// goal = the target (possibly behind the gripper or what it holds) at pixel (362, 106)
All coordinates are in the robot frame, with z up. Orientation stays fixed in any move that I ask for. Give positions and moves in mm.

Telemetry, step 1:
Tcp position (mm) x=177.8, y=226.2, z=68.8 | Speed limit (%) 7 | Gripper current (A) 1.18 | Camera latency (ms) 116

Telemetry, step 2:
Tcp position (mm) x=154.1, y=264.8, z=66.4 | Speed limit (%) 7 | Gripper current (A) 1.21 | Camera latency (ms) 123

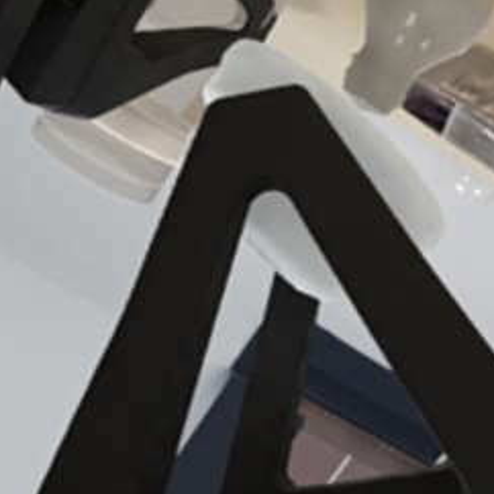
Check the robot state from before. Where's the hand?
x=154.1, y=264.8, z=66.4
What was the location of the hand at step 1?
x=177.8, y=226.2, z=68.8
